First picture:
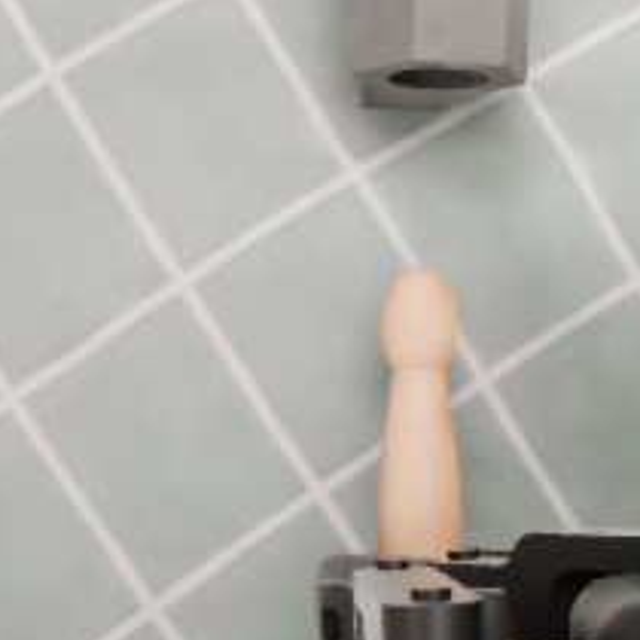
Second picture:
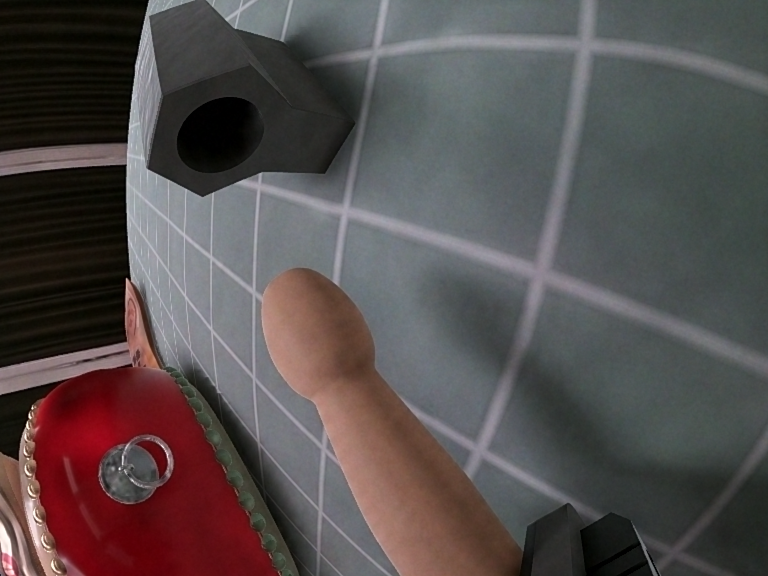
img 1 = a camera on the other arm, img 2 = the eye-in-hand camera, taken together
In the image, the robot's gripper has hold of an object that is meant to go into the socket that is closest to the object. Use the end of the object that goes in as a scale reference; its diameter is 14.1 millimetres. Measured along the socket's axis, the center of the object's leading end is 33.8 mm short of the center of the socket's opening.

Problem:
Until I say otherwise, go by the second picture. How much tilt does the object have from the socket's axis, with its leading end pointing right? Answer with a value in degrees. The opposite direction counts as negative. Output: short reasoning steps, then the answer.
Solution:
Leading end at [285, 278]
30 mm back along its center line: [391, 461]
If it were straight, that would be at [389, 462]
The difference has a component of 2.8 px right
At about 7.75 px/mm, that's 2.8 / 7.75 = 0.4 mm
Its tail end leans asin(0.4 / 30) = 1° that way, so its leading end points left
Answer: -1

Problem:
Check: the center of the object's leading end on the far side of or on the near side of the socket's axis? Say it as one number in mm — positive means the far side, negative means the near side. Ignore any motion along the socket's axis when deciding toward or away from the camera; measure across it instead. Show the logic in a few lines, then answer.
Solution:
The second picture: leading end at [285, 278], socket at [221, 137]
The first picture: leading end at [419, 267], socket at [438, 79]
Let g be the gap along the axis, d the offset away from the second picture's camera, and s the offset to the right in the second picture
s ≈ -0.3 mm
In the second picture it looks 22.5 mm out along the axis: 0.61 g + 0.79 d = 22.5
In the first picture it looks 33.2 mm out along the axis: 0.98 g + 0.08 d + 0.19 s = 33.2
Solving: g = 33.7 mm, d = 2.4 mm
Answer: 2.4

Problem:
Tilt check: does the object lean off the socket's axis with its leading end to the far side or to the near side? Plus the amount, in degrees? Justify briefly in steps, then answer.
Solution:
Leading end at [285, 278]
30 mm back along its center line: [391, 461]
If it were straight, that would be at [389, 462]
The difference has a component of 0.3 px to the near side
At about 0.68 px/mm, that's 0.3 / 0.68 = 0.4 mm
Its tail end leans asin(0.4 / 30) = 1° that way, so its leading end points to the far side
Answer: far side, 1 degree
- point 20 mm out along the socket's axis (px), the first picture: [434, 189]
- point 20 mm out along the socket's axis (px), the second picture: [251, 204]
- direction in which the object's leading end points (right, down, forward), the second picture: [-0.52, -0.78, 0.33]
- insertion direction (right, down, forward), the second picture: [-0.51, -0.79, 0.33]
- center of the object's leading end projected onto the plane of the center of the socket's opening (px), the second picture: [223, 146]
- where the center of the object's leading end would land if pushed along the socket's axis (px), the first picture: [425, 79]

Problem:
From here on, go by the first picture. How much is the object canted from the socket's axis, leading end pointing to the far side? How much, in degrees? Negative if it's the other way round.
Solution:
0

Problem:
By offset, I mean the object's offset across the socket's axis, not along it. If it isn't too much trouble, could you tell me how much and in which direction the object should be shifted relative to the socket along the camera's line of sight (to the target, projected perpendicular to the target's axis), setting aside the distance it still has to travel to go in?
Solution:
0.7 mm toward the camera

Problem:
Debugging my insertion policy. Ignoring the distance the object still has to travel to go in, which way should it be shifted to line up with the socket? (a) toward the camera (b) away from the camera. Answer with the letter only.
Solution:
a
